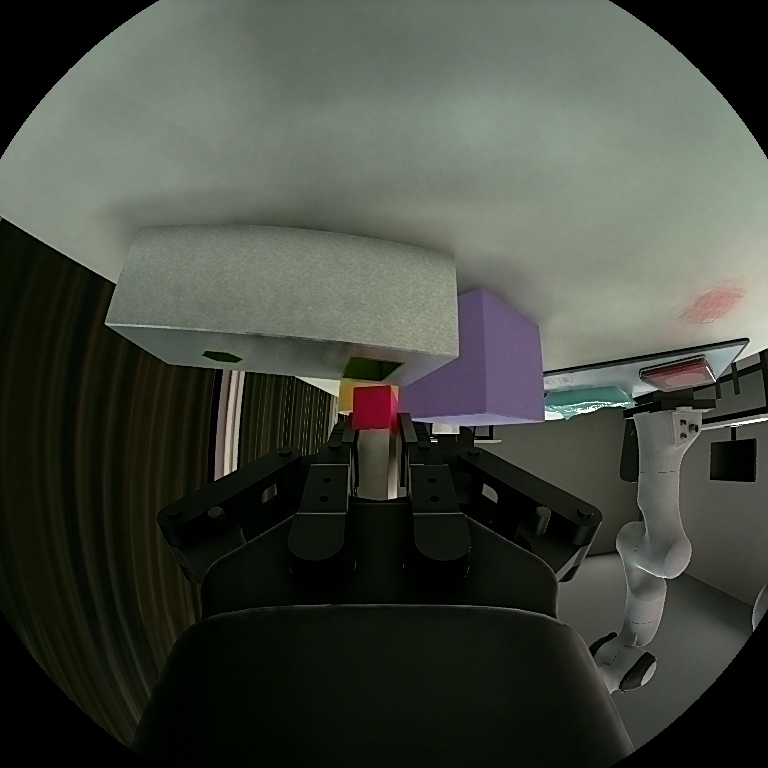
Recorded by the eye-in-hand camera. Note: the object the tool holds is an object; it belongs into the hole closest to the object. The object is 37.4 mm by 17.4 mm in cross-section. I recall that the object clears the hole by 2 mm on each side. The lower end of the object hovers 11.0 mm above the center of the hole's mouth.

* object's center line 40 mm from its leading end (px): x=378, y=477
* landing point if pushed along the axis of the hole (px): x=379, y=376
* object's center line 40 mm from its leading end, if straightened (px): x=374, y=476
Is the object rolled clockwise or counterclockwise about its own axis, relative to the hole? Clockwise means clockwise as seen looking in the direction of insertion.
counterclockwise
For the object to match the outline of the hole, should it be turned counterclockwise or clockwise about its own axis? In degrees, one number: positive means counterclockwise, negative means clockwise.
-23
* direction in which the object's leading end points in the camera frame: [-0.01, -0.94, 0.33]
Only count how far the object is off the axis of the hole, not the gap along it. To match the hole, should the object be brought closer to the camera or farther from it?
Closer
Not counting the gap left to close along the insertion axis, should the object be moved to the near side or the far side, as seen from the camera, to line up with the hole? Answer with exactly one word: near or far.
near
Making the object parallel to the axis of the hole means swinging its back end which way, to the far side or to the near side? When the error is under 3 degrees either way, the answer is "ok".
far side
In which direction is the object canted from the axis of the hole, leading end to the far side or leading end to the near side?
far side
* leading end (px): x=378, y=397
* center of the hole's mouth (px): x=368, y=371
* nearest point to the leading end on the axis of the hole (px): x=367, y=393
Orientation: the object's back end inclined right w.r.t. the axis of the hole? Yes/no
yes
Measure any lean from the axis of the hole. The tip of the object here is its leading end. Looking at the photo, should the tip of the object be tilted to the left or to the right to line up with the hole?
To the right.
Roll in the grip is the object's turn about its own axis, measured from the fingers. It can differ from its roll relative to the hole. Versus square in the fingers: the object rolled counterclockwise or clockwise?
counterclockwise
